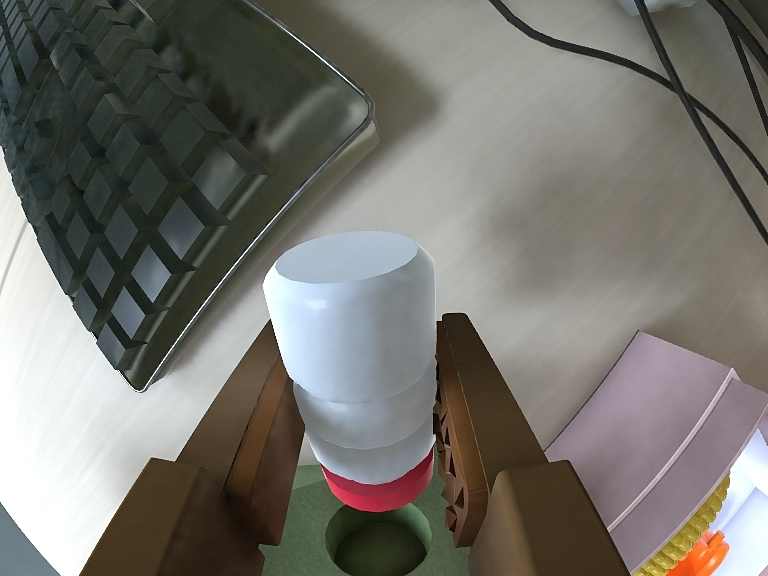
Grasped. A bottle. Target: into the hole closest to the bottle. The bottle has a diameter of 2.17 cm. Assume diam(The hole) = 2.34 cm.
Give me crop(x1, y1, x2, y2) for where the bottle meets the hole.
crop(100, 106, 570, 576)
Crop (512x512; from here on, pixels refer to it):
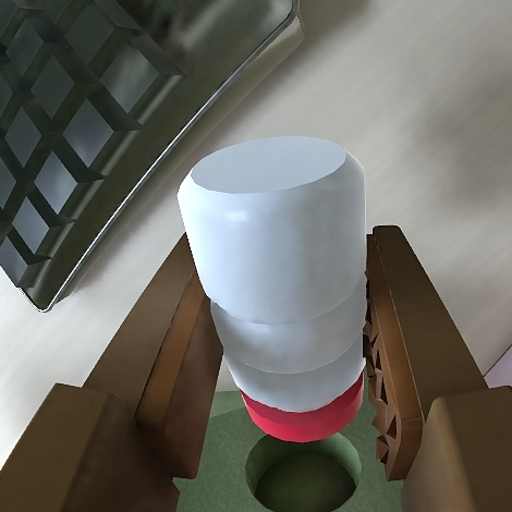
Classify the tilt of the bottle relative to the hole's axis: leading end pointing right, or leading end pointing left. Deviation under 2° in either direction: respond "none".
Right
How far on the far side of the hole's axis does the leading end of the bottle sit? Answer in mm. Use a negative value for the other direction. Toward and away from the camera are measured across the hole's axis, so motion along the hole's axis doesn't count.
+5
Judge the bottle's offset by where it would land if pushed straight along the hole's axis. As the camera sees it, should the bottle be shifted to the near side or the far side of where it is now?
the near side
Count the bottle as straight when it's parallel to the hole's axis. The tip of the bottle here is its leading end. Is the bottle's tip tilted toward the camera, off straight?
No.
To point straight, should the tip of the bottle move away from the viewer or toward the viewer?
toward
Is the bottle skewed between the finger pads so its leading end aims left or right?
Right
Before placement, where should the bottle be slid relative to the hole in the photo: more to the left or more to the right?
It should be slid more to the left.
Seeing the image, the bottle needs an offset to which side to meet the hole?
The left
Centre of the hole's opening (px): x=302, y=467
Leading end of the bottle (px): x=304, y=395
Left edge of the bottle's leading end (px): x=246, y=400
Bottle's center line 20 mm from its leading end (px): x=291, y=316
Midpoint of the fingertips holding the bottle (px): x=291, y=266
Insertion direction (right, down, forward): [0.03, 0.92, 0.38]
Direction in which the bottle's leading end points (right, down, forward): [0.09, 0.90, 0.43]
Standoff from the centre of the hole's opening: 19 mm
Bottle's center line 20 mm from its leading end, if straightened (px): x=298, y=310
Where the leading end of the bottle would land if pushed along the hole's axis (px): x=308, y=447
